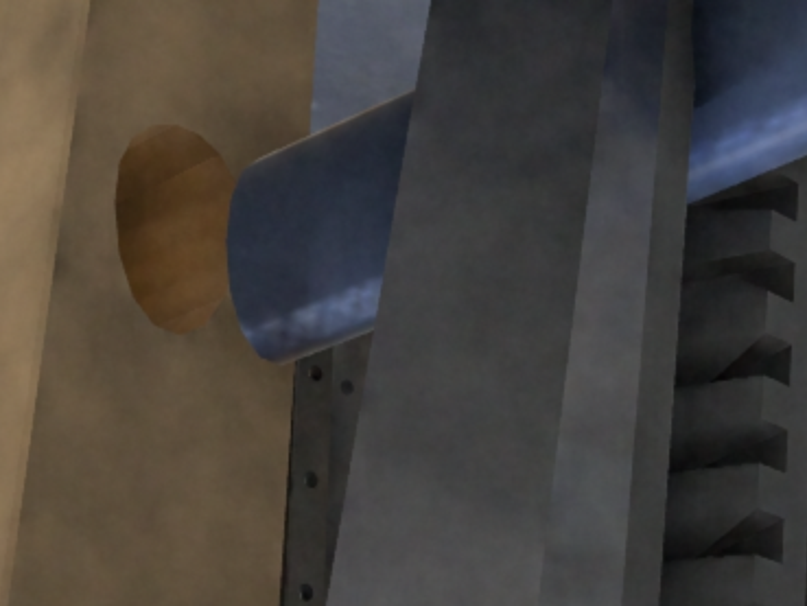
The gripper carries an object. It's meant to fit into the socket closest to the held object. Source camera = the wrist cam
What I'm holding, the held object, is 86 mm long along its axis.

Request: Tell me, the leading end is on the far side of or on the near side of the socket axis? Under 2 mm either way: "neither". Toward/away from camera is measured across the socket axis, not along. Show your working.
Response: Leading end at (271, 262), socket at (177, 227)
Gap along the axis ≈ 10.8 mm
Pushed straight in, it lands at (150, 314)
Its miss has a component of 58.2 px to the near side
Scale that way ≈ 12.21 px/mm
Offset = 58.2 / 12.21 = 4.8 mm
So: Near side

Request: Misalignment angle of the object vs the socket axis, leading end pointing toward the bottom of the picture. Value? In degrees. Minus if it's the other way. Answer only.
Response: 0

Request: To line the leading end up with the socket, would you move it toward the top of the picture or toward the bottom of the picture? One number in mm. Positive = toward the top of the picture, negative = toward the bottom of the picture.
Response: 4.2

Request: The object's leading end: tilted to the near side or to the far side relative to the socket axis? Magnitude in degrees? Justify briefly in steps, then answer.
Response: Leading end at (271, 262)
30 mm back along its center line: (673, 95)
If it were straight, that would be at (675, 88)
The difference has a component of 4.9 px to the near side
At about 10.87 px/mm, that's 4.9 / 10.87 = 0.5 mm
Its rear end leans asin(0.5 / 30) = 1° that way, so its leading end points to the far side
So: Far side, 1°
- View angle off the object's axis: 45°
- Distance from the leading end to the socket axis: 6.4 mm
